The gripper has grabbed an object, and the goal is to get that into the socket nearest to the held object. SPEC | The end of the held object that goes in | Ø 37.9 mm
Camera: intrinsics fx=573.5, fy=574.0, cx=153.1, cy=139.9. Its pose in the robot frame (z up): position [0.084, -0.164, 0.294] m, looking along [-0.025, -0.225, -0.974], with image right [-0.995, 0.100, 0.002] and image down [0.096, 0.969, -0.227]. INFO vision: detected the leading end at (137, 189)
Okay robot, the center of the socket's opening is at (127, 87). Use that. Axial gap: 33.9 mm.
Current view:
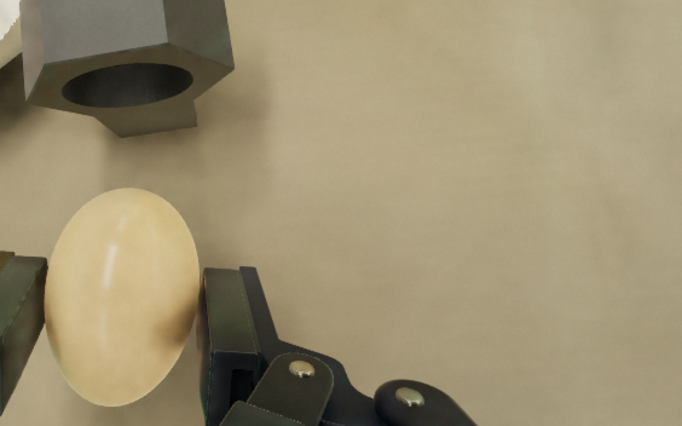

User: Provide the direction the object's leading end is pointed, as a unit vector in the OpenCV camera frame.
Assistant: [0.15, -0.99, -0.02]

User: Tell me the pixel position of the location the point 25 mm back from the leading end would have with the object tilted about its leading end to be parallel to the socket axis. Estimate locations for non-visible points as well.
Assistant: (148, 281)

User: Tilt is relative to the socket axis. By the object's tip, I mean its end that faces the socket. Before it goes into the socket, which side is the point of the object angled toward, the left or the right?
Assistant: It's angled toward the right.

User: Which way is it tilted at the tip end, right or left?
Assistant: right

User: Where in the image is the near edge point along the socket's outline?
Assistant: (125, 64)

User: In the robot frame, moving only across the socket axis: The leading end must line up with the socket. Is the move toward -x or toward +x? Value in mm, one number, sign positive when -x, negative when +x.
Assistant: 0

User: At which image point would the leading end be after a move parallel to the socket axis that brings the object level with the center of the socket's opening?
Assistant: (125, 73)

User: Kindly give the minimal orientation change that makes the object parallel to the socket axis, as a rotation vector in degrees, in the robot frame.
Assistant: [15, 0, 15]

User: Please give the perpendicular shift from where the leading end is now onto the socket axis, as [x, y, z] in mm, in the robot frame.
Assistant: [-0.3, 0.0, -13.1]

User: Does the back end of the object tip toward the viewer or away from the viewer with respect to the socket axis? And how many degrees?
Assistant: 15° away

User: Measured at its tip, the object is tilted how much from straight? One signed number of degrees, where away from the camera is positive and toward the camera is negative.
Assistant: -15°

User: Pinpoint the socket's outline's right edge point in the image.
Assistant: (193, 80)

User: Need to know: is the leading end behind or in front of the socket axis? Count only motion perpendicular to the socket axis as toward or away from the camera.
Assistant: in front

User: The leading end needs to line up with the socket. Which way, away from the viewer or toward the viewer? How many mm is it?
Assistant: 13 mm away

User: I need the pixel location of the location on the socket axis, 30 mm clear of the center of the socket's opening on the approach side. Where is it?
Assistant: (138, 182)
